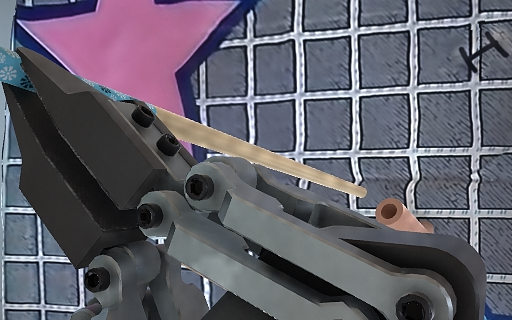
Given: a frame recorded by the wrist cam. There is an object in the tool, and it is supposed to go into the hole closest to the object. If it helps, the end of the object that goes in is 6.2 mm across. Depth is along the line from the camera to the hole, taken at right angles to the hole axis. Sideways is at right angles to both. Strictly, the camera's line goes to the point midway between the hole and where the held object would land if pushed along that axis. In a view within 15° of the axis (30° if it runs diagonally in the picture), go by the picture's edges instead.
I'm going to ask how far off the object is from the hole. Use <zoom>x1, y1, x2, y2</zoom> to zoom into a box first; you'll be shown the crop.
<zoom>320, 140, 420, 240</zoom>
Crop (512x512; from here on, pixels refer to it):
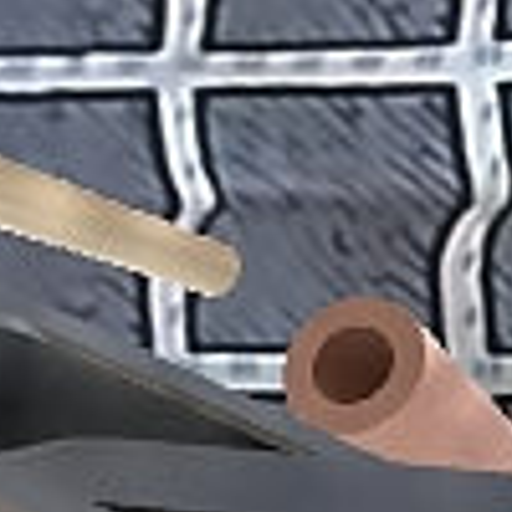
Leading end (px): (219, 270)
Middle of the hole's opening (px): (352, 364)
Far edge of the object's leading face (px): (202, 254)
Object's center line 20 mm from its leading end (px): (132, 239)
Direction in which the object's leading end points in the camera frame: [0.60, 0.21, 0.77]
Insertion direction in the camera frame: [0.57, 0.48, 0.67]
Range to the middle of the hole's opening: 31.5 cm
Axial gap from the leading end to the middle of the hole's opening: 18.6 mm
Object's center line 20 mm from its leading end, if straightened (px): (135, 186)
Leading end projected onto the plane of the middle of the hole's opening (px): (292, 342)
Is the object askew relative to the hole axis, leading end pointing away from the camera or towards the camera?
Away
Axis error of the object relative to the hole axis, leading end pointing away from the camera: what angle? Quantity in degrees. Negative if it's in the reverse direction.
12.1
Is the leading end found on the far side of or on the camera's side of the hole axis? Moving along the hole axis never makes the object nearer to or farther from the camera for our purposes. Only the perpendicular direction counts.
Far side
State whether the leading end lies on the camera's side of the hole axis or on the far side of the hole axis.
Far side
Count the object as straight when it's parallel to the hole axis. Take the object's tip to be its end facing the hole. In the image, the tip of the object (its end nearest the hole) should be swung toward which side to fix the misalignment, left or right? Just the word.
left
